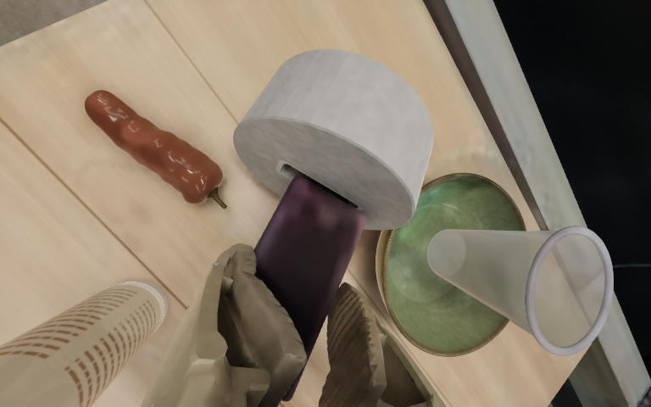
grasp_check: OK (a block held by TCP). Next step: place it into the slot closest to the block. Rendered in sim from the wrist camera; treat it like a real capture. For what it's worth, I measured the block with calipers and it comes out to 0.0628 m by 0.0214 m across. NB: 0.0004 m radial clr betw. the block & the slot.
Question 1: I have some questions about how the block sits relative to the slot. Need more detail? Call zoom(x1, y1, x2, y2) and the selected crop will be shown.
zoom(210, 130, 430, 350)
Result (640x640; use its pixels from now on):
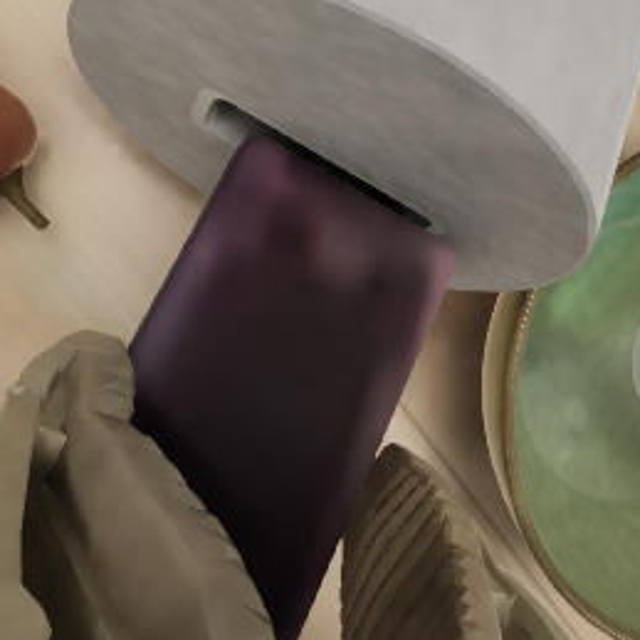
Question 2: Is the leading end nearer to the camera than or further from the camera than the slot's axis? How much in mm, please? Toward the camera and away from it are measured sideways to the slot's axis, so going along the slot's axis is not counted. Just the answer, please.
0.0 mm
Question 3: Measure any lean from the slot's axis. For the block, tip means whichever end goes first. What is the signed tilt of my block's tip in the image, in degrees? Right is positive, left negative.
1.5°
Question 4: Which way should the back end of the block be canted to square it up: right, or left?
It should be canted right.
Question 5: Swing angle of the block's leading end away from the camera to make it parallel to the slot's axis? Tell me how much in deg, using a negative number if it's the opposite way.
+6.0
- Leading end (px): (351, 196)
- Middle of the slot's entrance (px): (317, 173)
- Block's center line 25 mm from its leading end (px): (309, 283)
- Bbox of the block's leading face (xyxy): [240, 127, 464, 252]
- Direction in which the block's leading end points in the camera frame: [0.42, -0.87, 0.24]
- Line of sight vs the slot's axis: 67.4°
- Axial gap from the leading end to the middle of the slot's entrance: 1.7 mm
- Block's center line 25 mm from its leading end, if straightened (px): (312, 282)
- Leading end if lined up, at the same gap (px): (314, 179)
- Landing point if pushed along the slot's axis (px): (353, 190)
